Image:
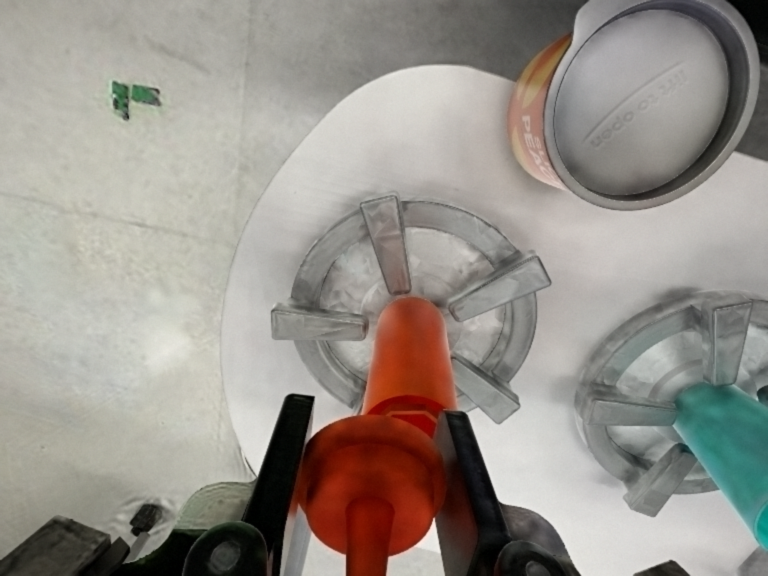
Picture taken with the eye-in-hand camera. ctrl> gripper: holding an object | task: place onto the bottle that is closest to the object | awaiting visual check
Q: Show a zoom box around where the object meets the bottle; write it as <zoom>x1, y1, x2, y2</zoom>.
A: <zoom>160, 156, 580, 576</zoom>
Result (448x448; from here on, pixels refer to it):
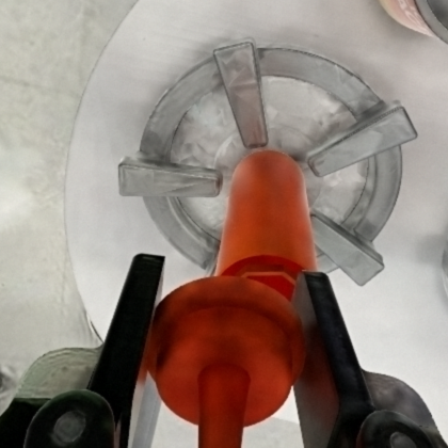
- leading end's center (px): (225,337)
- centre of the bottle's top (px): (266,307)
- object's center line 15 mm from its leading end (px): (224,397)
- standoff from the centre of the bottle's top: 33 mm
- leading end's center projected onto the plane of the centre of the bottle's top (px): (234,249)
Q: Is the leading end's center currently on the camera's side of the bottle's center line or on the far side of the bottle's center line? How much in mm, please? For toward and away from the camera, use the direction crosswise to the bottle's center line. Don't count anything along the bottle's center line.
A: 21 mm to the camera's side
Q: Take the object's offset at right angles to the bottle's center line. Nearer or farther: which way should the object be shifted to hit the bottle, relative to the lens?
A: Farther
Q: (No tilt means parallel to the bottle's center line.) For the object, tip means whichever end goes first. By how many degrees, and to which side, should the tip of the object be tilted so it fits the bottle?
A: 4° to the right
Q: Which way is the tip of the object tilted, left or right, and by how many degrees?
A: Left, 4 degrees
